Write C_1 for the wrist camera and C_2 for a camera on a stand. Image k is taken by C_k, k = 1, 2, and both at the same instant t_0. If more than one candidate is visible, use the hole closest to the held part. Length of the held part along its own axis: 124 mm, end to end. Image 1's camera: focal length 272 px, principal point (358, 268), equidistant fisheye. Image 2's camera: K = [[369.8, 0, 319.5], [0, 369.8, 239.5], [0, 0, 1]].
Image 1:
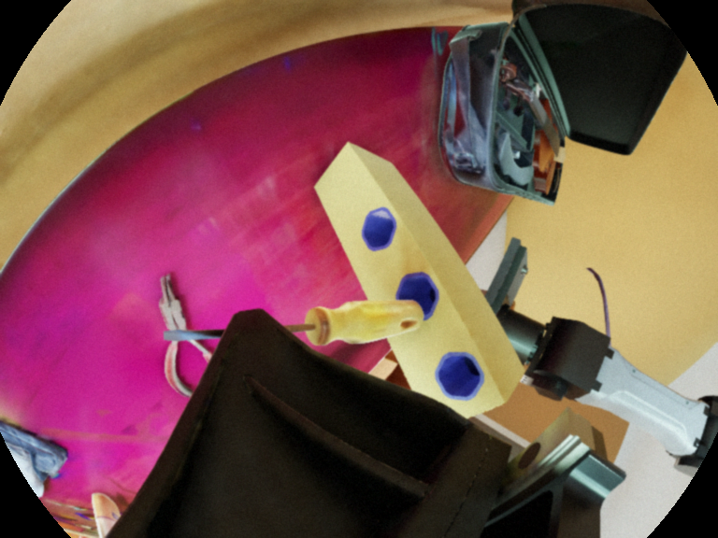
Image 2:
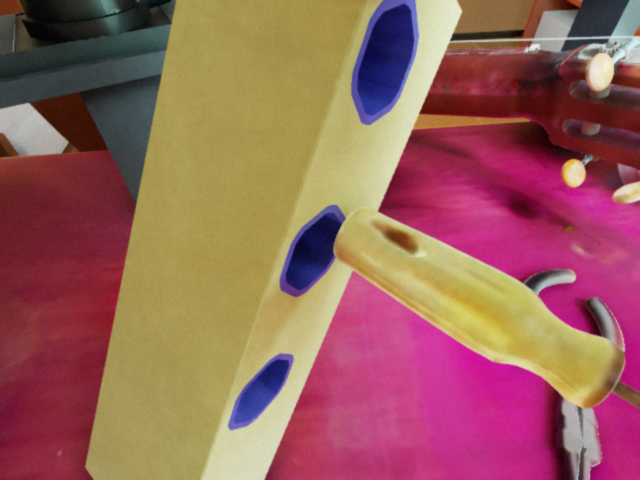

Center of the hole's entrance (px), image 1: (416, 296)
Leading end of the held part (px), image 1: (412, 314)
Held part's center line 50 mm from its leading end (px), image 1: (345, 323)
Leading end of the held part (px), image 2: (349, 231)
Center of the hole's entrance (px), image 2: (315, 252)
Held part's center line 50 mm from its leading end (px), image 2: (525, 333)
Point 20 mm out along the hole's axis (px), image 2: (374, 287)
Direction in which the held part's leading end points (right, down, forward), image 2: [-0.78, -0.48, 0.40]
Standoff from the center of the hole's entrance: 5.0 mm
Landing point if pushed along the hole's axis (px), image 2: (335, 224)
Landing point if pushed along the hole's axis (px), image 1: (416, 314)

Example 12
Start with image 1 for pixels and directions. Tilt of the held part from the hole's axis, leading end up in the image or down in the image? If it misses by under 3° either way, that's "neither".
neither

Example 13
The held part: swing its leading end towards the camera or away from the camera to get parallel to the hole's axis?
Away

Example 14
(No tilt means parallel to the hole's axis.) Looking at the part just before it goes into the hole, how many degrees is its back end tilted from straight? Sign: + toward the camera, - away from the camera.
-2.1°

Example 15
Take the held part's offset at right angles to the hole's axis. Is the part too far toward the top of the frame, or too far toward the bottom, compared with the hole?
Too far toward the bottom

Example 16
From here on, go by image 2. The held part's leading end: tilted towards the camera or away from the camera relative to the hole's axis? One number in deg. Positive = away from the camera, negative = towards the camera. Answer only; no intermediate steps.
-2.0

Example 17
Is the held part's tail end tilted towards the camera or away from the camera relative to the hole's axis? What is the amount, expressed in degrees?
Away, 2.0°

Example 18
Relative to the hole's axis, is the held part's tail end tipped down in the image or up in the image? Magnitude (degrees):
Down, 1.5°
